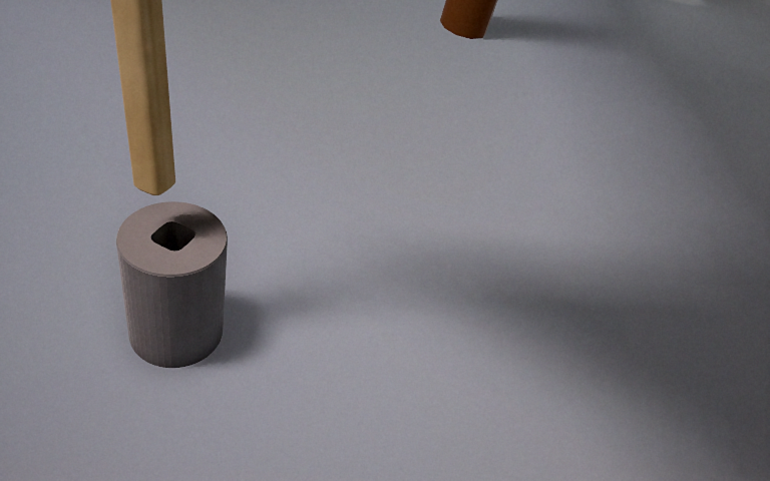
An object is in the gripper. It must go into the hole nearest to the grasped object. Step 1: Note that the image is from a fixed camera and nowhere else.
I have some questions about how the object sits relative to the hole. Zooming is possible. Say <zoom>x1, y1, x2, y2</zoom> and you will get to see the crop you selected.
<zoom>70, 90, 280, 300</zoom>
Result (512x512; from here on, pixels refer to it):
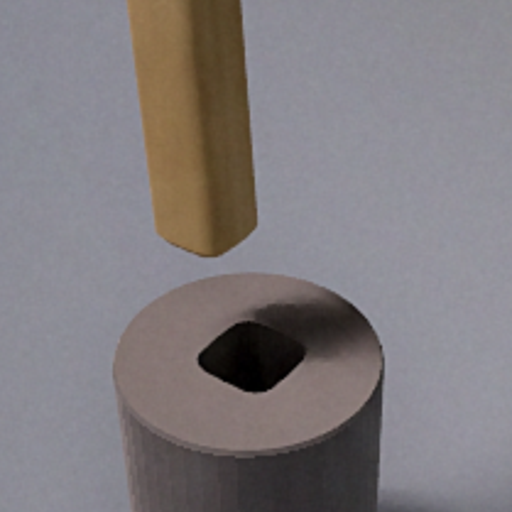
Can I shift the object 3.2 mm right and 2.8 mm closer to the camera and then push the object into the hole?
No. Tilt the object's back end 5 degrees closer to the camera, pivoting on its lower end. Then make that move, and guide it straight in.
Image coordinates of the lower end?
(208, 235)
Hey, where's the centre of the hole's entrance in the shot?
(252, 356)
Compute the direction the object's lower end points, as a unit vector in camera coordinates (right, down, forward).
[-0.16, 0.76, 0.63]
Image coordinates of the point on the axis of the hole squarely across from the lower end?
(248, 255)
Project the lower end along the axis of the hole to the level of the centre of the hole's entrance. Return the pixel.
(214, 336)
